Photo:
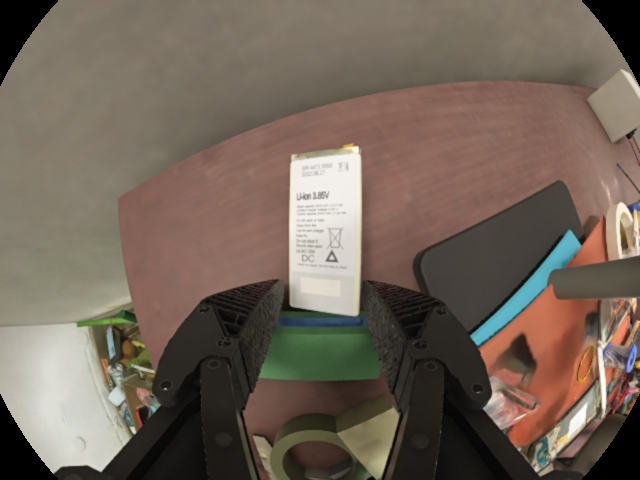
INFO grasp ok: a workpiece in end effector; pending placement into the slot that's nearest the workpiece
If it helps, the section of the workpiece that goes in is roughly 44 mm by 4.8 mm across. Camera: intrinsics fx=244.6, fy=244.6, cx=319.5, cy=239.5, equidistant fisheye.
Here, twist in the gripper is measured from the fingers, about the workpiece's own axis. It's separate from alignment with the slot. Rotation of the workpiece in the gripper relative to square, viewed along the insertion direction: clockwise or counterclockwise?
Clockwise
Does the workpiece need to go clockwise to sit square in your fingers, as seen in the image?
No
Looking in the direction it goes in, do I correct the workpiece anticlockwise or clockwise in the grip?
anticlockwise
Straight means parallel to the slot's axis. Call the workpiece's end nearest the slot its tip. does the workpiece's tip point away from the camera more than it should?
no
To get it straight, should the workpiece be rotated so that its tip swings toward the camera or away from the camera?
Away from the camera
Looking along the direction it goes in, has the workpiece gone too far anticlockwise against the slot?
No
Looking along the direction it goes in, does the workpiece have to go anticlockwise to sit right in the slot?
Yes
